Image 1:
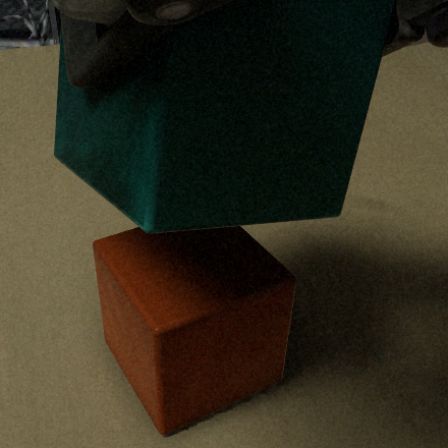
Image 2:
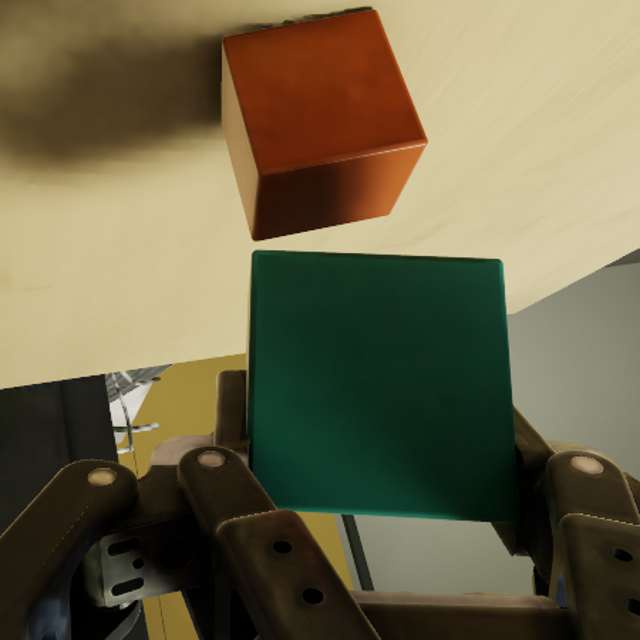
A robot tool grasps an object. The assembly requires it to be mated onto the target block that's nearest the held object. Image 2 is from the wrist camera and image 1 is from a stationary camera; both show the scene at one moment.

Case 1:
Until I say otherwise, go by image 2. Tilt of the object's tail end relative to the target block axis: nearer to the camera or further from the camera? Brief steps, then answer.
If it were straight, the object would be seen about 74° from end-on
It's seen about 78° from end-on
Its tail end leans 78 - 74 = 4° further from the camera, so its leading end points nearer to the camera
Answer: Further

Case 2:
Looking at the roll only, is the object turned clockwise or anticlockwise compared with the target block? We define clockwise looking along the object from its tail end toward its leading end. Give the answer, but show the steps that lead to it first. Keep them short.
Across its leading end, its midline runs from x=249, y=273 to x=466, y=281
Matched to the target block, that would run from x=249, y=272 to x=465, y=282
So it's rolled about 2° anticlockwise
Answer: Anticlockwise
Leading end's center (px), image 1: x=190, y=187
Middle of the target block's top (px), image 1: x=189, y=257
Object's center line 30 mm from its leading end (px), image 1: x=211, y=56
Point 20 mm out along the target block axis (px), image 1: x=189, y=191
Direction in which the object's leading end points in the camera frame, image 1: [-0.14, 0.92, 0.35]
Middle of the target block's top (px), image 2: x=332, y=198
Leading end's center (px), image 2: x=356, y=277
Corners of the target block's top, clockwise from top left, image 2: x=259, y=175, x=433, y=141, x=391, y=216, x=250, y=244
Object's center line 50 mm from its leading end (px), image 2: x=357, y=501
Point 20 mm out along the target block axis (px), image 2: x=356, y=272
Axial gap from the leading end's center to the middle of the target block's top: 21.1 mm
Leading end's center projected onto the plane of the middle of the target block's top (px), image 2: x=332, y=198
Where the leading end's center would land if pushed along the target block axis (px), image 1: x=190, y=257
